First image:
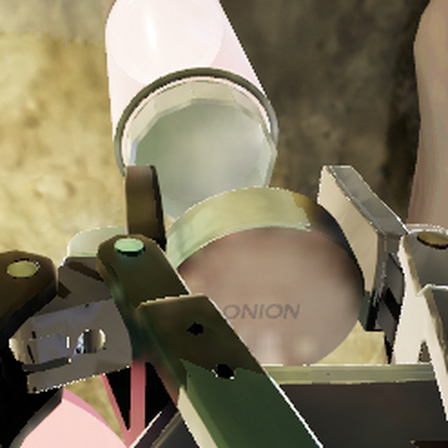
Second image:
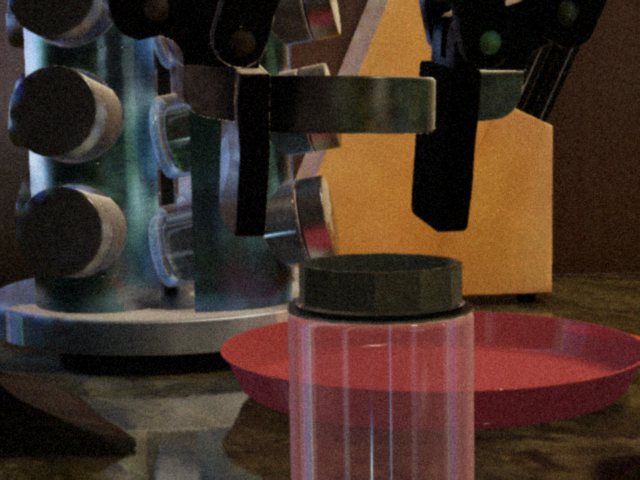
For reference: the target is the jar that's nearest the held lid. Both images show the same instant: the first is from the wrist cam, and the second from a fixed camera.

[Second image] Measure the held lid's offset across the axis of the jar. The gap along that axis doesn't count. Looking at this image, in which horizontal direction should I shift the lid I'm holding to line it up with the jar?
To the right.

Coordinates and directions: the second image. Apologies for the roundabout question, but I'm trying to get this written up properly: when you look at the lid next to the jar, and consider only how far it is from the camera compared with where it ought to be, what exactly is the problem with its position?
It's too far from the camera

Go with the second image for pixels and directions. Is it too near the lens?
No
